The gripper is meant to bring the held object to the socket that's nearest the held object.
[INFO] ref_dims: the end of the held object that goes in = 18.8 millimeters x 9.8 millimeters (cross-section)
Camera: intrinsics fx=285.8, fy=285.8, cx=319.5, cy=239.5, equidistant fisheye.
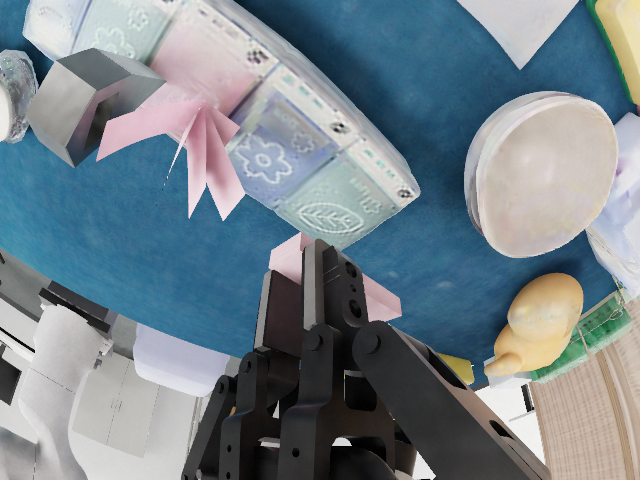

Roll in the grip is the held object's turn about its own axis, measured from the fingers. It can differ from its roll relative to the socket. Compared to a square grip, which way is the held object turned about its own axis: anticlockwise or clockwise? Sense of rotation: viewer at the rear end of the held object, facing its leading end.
anticlockwise

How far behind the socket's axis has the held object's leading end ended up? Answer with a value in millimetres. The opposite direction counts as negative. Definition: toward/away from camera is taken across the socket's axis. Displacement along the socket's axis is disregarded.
-2

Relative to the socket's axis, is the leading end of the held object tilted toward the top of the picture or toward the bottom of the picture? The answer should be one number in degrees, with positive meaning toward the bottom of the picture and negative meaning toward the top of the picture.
1

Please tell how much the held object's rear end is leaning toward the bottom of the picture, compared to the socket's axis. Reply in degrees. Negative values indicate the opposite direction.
-1

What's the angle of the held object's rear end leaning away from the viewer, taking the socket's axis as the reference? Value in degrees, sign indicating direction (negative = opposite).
5

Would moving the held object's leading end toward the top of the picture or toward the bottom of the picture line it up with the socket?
up
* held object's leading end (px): (284, 250)
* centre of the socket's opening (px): (100, 121)
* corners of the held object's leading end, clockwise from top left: (271, 250), (301, 231), (299, 250), (268, 268)
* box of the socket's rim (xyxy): [83, 91, 119, 151]
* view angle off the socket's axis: 69 degrees
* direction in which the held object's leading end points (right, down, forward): [-0.69, -0.48, -0.55]
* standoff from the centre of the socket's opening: 88 mm
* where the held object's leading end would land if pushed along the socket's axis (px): (98, 122)
